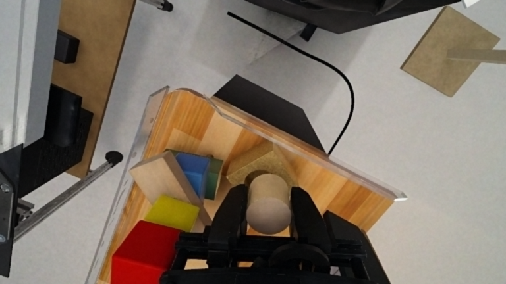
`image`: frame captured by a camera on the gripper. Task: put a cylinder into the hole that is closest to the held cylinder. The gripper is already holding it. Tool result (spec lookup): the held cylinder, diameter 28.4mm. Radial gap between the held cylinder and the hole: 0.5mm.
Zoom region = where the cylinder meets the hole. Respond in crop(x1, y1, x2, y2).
crop(220, 120, 330, 230)
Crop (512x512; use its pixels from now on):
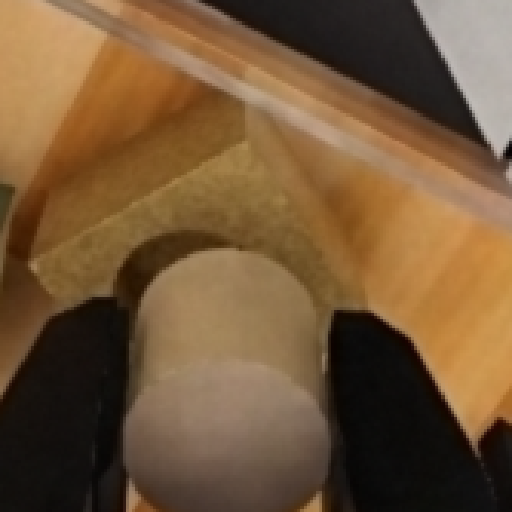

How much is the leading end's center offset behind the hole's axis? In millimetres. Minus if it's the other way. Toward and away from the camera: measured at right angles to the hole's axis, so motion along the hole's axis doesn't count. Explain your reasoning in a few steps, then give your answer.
Leading end at (226, 327), hole at (190, 299)
Gap along the axis ≈ 31.2 mm
Pushed straight in, it lands at (225, 233)
Its miss has a component of 66.7 px toward the viewer
Scale that way ≈ 4.72 px/mm
Offset = 66.7 / 4.72 = 14.1 mm
=> -14.1

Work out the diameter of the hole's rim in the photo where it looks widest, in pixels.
156

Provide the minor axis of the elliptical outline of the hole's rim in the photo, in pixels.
135

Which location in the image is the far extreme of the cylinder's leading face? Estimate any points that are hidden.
(224, 402)

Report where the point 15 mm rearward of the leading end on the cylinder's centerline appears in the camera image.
(226, 384)

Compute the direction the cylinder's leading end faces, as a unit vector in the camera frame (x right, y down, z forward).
[0.06, -0.37, 0.93]
